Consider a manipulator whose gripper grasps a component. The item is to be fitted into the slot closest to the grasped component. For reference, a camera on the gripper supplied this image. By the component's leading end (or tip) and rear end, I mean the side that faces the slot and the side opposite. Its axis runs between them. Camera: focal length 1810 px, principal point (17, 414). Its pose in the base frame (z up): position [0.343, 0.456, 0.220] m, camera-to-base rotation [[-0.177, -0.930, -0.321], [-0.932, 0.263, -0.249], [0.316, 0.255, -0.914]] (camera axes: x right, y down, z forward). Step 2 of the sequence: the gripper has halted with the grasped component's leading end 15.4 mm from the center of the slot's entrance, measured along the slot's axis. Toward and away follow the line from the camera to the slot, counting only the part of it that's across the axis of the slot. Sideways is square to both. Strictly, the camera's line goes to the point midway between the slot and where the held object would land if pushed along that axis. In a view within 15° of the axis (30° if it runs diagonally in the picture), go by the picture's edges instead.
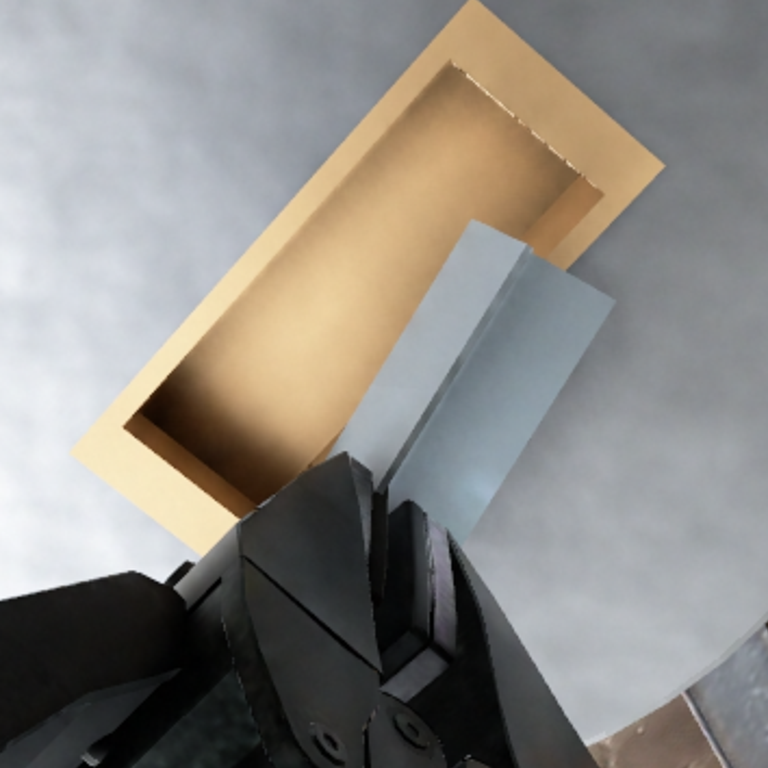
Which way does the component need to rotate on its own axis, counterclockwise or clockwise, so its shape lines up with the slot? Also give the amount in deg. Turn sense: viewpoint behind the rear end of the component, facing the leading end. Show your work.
Across its leading end, its midline runs from (300, 651) to (543, 259)
Matched to the slot, that would run from (269, 631) to (575, 281)
So it's rolled about 10° counterclockwise
Answer: clockwise, 10°
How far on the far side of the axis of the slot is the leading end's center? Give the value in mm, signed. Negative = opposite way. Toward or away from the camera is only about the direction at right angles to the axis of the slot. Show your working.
Leading end at (419, 459), slot at (356, 314)
Gap along the axis ≈ 15.4 mm
Pushed straight in, it lands at (395, 410)
Its miss has a component of 103.0 px away from the camera
Scale that way ≈ 8.61 px/mm
Offset = 103.0 / 8.61 = 12.0 mm
Answer: +12.0
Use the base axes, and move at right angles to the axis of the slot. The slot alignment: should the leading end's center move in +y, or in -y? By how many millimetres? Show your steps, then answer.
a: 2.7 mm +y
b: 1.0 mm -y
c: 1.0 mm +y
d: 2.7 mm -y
Move right ≈ 0.9 mm, along [0.31, -0.89, 0.34]
Move away from the camera ≈ -12.0 mm, along [-0.95, -0.29, 0.11]
y: 0.9 × -0.89 + -12.0 × -0.29 = 2.7 mm
Answer: a
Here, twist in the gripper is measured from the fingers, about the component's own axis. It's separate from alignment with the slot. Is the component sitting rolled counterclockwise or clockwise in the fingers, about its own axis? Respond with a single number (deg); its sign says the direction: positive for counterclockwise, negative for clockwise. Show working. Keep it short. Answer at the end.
Across its leading end, its midline runs from (300, 651) to (543, 259)
Square in the fingers, that would run from (268, 630) to (576, 282)
So it's rolled about 10° counterclockwise
Answer: +10
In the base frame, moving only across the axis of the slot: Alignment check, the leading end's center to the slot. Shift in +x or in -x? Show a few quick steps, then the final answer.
Move right ≈ 0.9 mm, along [0.31, -0.89, 0.34]
Move away from the camera ≈ -12.0 mm, along [-0.95, -0.29, 0.11]
x: 0.9 × 0.31 + -12.0 × -0.95 = 11.7 mm
Answer: +x
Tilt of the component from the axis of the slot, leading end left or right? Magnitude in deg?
left, 7°
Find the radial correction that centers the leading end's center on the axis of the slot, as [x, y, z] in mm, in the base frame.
[11.7, 2.7, -1.0]
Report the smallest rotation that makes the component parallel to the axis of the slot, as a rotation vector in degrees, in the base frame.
[-6, -4, 2]
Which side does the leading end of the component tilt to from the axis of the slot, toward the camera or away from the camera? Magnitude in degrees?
away, 2°
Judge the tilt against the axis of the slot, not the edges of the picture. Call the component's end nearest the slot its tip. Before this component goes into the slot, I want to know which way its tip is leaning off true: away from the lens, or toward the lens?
Away from the lens
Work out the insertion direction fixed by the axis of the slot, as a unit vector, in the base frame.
[0.00, -0.36, -0.93]
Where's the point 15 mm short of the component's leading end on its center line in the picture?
(461, 502)
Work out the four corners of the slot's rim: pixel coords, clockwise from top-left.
(449, 59), (605, 194), (272, 545), (121, 427)
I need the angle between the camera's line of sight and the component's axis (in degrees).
22°
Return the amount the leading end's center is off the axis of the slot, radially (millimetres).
12.0 mm
